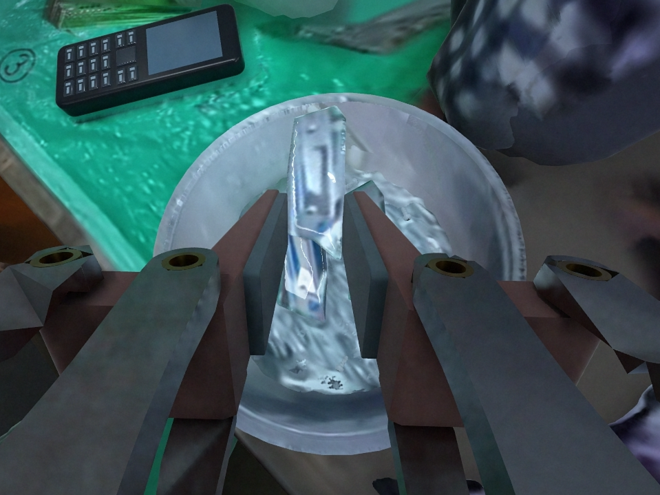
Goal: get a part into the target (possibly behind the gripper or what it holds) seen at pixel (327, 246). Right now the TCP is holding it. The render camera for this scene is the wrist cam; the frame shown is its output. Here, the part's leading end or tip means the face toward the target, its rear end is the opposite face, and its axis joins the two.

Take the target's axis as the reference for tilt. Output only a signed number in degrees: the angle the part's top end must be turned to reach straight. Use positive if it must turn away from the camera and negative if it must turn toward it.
3

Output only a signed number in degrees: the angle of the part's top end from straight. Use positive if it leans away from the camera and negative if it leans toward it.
-3

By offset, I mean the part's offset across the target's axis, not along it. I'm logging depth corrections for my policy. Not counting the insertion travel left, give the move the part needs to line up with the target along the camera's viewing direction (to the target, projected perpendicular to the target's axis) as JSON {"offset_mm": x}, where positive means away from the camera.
{"offset_mm": -24.7}

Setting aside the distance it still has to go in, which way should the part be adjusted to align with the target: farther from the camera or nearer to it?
Nearer

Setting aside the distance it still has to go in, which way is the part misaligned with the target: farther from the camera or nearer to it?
Farther

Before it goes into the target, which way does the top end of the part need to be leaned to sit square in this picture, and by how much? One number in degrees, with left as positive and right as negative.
6°

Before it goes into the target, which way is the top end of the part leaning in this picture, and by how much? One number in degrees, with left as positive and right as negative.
-6°
